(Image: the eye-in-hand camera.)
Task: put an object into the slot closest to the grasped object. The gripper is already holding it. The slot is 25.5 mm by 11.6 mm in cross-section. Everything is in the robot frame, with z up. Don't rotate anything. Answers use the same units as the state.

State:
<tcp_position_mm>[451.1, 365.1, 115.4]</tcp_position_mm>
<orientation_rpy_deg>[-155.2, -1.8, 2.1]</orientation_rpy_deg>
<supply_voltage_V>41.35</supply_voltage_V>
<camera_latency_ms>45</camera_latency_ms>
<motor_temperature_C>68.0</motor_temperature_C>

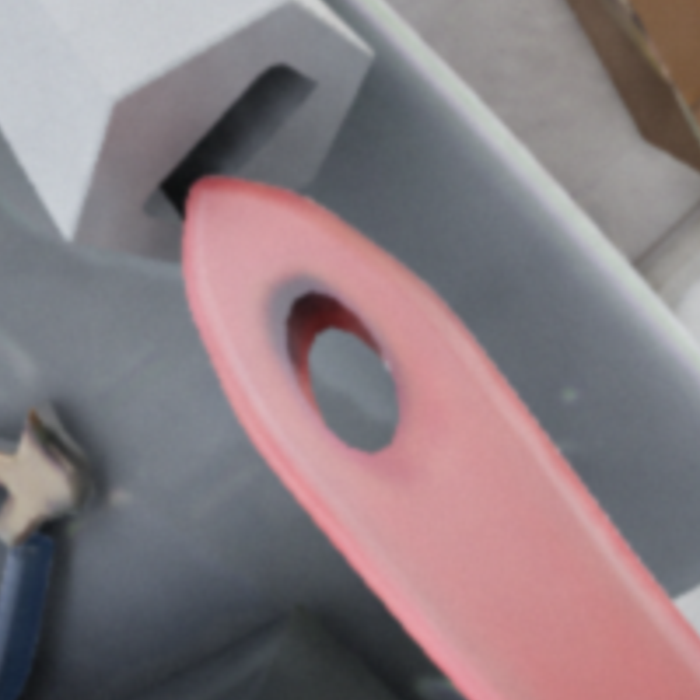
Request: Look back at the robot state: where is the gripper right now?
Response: [451.1, 365.1, 115.4]
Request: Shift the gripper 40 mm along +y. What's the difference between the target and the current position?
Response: [0.0, 40.0, 0.0]
